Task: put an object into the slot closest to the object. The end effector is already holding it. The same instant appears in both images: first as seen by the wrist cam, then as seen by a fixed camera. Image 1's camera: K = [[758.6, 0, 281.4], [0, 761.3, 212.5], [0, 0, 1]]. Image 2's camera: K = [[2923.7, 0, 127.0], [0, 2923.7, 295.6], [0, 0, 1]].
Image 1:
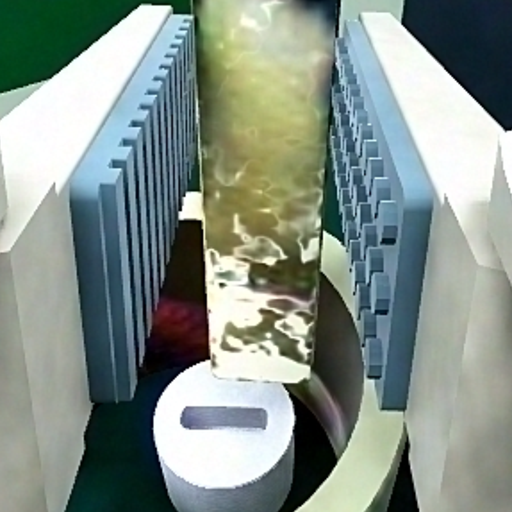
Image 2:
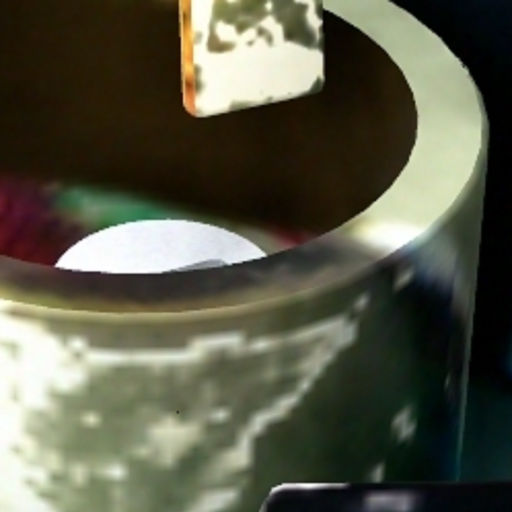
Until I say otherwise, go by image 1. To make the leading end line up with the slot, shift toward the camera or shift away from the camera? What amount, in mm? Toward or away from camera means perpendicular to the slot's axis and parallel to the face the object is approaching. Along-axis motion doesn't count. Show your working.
Image 1: leading end at [261, 375], slot at [224, 418]
Image 2: leading end at [253, 103], slot at [165, 284]
Let g be the gap along the axis, d the offset away from image 1's camera, and s the offset to the right in image 1
s ≈ 8.5 mm
In image 1 it looks 7.1 mm out along the axis: 0.46 g + 0.89 d - 0.04 s = 7.1
In image 2 it looks 24.2 mm out along the axis: 0.81 g + 0.49 d + 0.31 s = 24.2
Solving: g = 31.4 mm, d = -7.9 mm
Answer: Away, 7.9 mm
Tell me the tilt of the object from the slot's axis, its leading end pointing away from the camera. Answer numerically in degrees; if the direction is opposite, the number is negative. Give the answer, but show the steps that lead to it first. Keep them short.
If it were straight, the object would be seen about 30° from end-on
It's seen about 38° from end-on
Its top leans 38 - 30 = 8° away from the camera, so its leading end points toward the camera
Answer: -8
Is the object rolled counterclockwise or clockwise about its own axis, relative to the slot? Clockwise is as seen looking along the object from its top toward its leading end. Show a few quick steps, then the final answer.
Across its leading end, its midline runs from [212, 371] to [311, 378]
Matched to the slot, that would run from [212, 373] to [311, 376]
So it's rolled about 2° clockwise
Answer: Clockwise
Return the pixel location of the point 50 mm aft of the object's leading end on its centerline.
[263, 165]
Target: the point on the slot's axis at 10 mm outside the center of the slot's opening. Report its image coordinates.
[221, 396]
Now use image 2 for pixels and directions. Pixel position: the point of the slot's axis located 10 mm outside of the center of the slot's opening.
[166, 225]
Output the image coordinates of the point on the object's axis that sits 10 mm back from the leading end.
[252, 33]
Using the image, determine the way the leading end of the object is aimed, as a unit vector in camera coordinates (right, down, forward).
[0.04, 0.88, 0.47]
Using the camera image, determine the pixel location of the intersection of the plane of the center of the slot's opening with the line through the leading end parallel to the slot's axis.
[247, 294]
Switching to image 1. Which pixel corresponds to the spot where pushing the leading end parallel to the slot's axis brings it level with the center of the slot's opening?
[263, 447]
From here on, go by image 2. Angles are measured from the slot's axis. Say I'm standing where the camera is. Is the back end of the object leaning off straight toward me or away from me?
Away
